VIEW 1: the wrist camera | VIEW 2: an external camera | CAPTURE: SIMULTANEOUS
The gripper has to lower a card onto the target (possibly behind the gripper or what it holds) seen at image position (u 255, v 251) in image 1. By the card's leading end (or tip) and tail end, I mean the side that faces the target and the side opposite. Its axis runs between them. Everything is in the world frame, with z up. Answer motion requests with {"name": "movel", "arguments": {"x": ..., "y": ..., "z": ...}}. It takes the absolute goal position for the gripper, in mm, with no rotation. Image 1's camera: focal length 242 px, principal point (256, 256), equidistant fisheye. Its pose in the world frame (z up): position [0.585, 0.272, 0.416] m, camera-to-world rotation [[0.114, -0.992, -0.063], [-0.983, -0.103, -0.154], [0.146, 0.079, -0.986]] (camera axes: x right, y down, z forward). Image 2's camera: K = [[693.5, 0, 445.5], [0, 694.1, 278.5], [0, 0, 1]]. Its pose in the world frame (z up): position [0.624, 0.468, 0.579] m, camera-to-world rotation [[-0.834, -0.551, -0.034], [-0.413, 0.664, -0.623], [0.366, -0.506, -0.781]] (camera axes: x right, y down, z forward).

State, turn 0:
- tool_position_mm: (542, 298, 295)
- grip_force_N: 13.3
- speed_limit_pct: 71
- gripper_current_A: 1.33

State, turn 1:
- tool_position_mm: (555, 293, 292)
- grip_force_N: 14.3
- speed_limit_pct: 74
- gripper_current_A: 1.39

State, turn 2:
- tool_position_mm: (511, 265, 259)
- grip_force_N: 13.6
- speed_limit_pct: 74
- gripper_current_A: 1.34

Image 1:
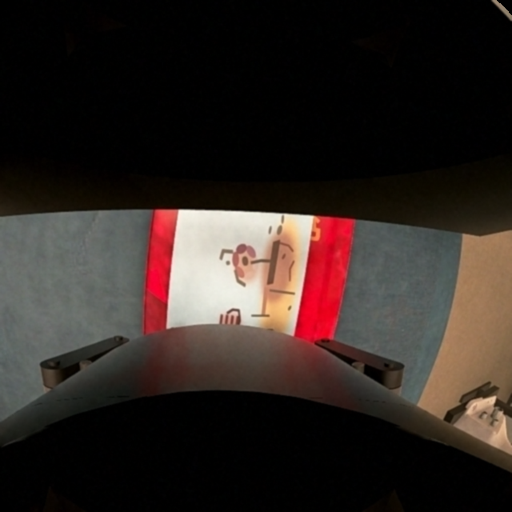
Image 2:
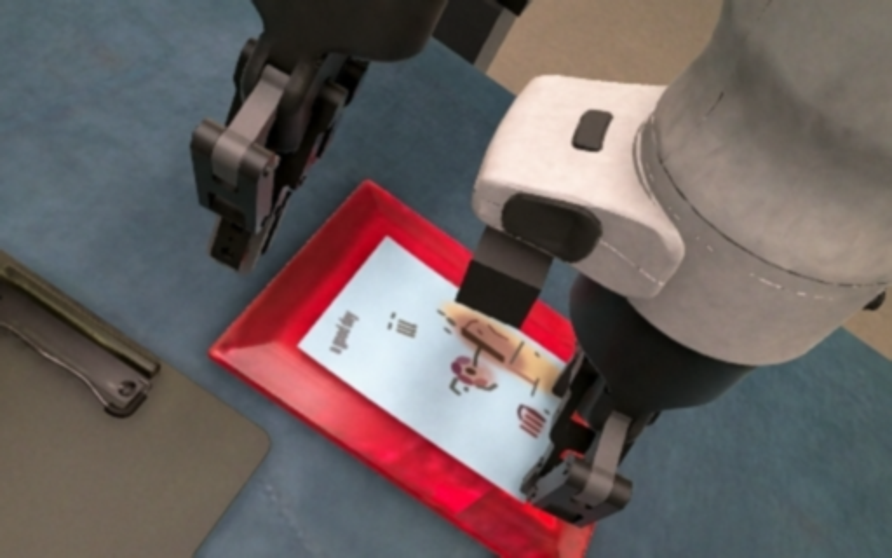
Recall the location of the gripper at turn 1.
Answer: (555, 293, 292)
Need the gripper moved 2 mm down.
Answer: {"name": "movel", "arguments": {"x": 511, "y": 265, "z": 257}}
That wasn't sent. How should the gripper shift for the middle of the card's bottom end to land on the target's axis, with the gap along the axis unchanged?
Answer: {"name": "movel", "arguments": {"x": 523, "y": 254, "z": 259}}
